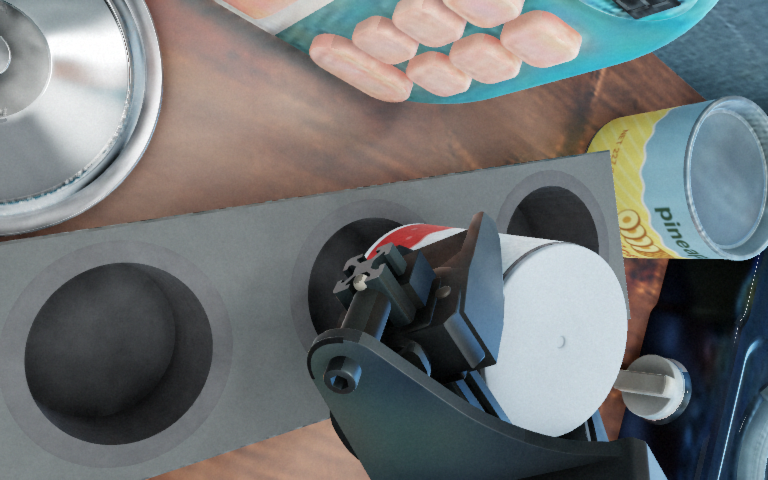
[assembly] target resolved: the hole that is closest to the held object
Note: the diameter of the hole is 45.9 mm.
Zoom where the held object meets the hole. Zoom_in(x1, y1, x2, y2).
zoom_in(140, 70, 550, 480)
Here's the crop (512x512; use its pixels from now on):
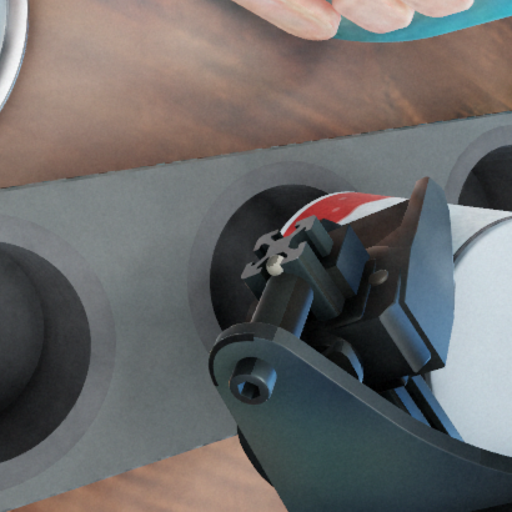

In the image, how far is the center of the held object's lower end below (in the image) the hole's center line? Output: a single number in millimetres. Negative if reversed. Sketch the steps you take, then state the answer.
Leading end at [340, 284], hole at [294, 278]
Gap along the axis ≈ 13.5 mm
Pushed straight in, it lands at [310, 281]
Its miss has a component of 2.2 px toward the bottom of the picture
Scale that way ≈ 4.08 px/mm
Offset = 2.2 / 4.08 = 0.5 mm
So: 0.5

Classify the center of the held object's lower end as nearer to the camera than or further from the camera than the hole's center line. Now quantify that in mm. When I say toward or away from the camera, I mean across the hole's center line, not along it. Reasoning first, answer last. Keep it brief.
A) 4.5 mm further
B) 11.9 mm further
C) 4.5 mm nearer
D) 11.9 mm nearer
Leading end at [340, 284], hole at [294, 278]
Gap along the axis ≈ 13.5 mm
Pushed straight in, it lands at [310, 281]
Its miss has a component of 15.6 px further from the camera
Scale that way ≈ 3.47 px/mm
Offset = 15.6 / 3.47 = 4.5 mm
So: A

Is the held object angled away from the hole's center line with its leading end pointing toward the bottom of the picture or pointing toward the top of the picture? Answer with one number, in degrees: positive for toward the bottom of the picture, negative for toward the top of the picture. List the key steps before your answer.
Leading end at [340, 284]
50 mm back along its center line: [487, 328]
If it were straight, that would be at [487, 299]
The difference has a component of 28.6 px toward the bottom of the picture
At about 5.31 px/mm, that's 28.6 / 5.31 = 5.4 mm
Its tail end leans asin(5.4 / 50) = 6° that way, so its leading end points toward the top of the picture
So: -6
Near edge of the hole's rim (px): [210, 269]
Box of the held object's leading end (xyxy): [258, 191, 414, 376]
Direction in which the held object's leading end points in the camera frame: [-0.53, -0.10, 0.85]
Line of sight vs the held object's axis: 36°
